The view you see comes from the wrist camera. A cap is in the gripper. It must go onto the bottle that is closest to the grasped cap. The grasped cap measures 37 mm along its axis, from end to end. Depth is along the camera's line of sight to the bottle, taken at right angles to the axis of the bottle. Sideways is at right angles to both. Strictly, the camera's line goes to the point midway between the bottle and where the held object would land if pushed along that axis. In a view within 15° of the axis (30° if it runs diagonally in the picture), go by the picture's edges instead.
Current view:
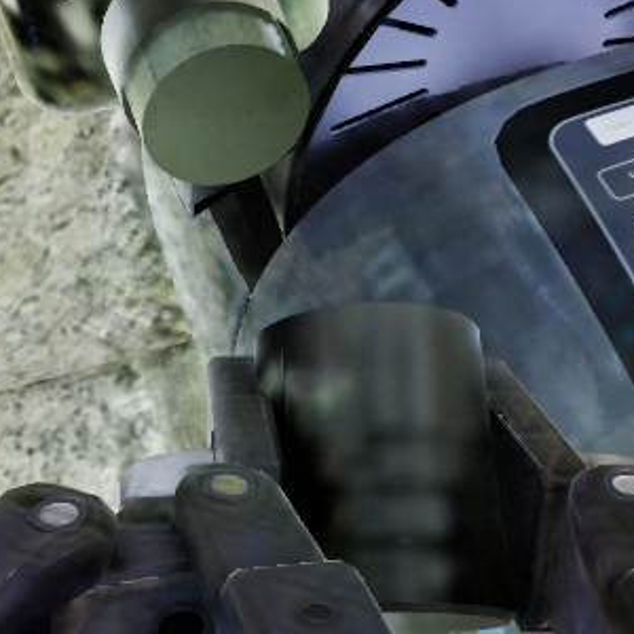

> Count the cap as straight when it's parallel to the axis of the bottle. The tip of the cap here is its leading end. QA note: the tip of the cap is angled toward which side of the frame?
Right

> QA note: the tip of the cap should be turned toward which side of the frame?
Left

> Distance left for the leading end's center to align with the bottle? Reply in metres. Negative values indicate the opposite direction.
0.0054

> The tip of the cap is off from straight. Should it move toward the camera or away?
away

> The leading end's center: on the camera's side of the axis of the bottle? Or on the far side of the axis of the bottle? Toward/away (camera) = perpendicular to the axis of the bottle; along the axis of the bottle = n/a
far side

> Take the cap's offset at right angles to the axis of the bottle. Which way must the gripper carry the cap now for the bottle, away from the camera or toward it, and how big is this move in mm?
Toward the camera, 14.5 mm.
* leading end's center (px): (364, 341)
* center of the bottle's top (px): (226, 118)
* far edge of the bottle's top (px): (252, 176)
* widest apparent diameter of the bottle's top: 175 px
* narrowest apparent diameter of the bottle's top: 134 px
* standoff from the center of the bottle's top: 0.0399 m
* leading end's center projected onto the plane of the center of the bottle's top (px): (283, 166)
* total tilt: 26°
